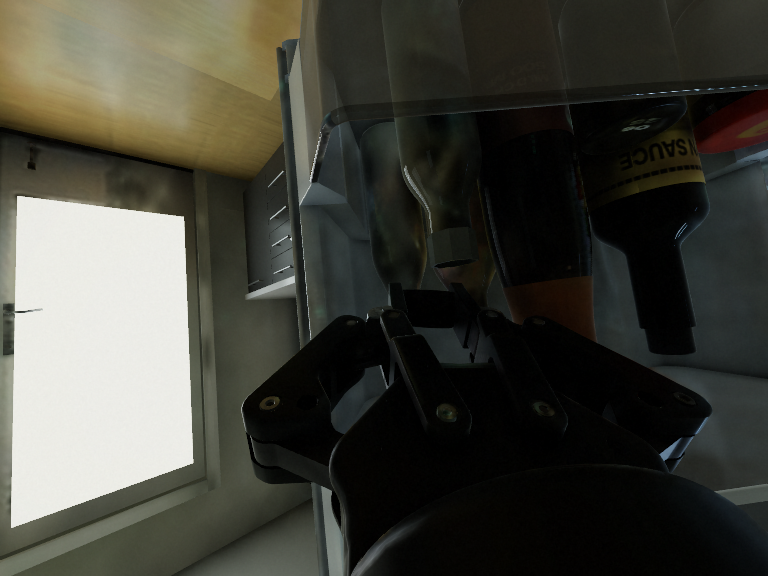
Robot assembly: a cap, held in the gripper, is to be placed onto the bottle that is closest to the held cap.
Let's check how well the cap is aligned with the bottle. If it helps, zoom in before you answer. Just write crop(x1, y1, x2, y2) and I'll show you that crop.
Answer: crop(360, 210, 530, 380)
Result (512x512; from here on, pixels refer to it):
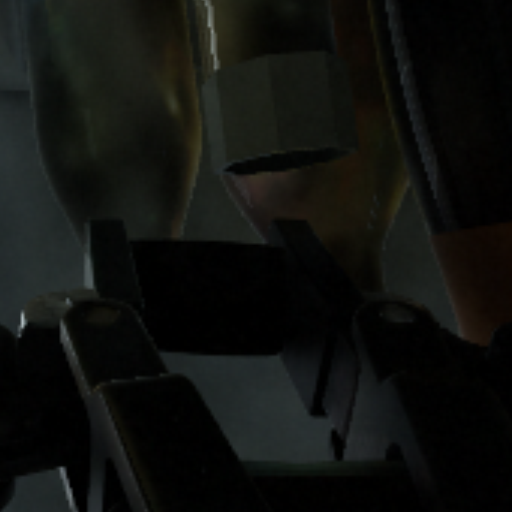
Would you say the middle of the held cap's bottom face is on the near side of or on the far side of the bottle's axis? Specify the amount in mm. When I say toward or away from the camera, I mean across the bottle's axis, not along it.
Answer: Hard to tell from this view: somewhere between 1 mm to the near side and 15 mm to the far side. I'd look again from closer, or from another side.
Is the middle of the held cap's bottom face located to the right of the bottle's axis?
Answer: No
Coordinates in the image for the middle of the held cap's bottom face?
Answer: [204, 243]
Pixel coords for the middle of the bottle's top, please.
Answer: [283, 162]
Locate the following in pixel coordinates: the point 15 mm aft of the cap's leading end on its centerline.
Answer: [201, 323]
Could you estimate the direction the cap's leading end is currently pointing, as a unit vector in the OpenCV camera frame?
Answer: [0.05, -1.00, 0.04]
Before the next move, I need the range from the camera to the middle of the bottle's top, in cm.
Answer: 15.9 cm
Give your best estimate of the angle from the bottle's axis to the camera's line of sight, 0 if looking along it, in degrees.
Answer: 82
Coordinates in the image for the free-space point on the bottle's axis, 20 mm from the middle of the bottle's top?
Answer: [299, 273]
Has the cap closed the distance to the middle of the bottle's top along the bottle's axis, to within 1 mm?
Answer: No
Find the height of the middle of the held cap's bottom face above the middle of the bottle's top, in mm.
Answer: 12
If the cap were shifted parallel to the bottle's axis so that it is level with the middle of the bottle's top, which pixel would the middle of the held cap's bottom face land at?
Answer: [196, 180]
